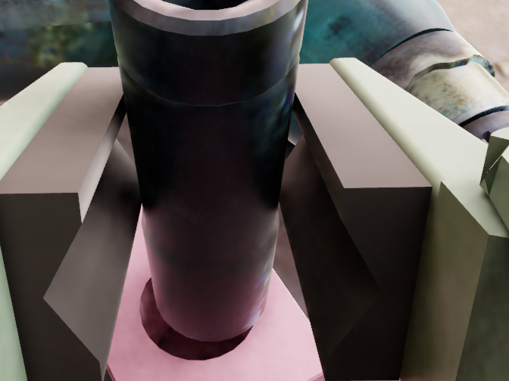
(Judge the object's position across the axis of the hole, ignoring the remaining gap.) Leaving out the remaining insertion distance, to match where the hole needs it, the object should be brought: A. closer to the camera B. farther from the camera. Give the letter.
A
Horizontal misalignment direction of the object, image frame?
right
